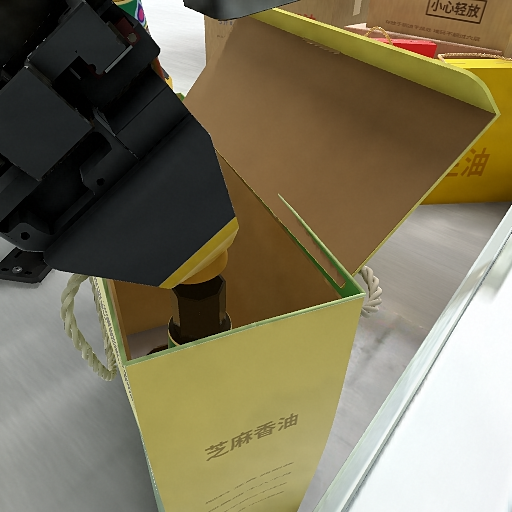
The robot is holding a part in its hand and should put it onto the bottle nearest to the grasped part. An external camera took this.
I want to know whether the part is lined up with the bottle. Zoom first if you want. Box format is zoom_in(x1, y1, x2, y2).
zoom_in(120, 210, 250, 340)
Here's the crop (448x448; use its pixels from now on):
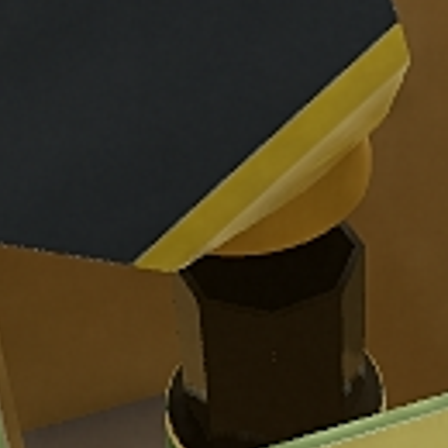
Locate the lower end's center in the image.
[250, 174]
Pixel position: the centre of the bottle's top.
[268, 251]
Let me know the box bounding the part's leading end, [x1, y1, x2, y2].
[127, 103, 370, 255]
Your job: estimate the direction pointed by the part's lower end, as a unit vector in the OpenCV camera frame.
[0.01, 0.78, 0.62]
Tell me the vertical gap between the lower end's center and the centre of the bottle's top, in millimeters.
14.9
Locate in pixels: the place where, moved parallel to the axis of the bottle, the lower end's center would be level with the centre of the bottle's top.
[254, 254]
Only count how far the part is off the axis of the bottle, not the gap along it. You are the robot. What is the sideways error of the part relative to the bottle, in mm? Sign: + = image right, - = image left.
-2.0 mm
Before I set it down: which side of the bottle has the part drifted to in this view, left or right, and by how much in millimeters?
Left, 2.0 millimeters
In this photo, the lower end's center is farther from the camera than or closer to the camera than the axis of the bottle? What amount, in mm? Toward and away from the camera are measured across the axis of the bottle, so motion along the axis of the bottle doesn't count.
0.5 mm closer
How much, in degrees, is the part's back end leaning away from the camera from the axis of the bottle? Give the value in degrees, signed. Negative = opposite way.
0.0
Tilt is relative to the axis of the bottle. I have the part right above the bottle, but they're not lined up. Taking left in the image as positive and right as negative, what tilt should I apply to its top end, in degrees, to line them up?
-3.4°
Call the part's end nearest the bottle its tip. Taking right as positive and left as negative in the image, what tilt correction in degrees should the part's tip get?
-3.4°
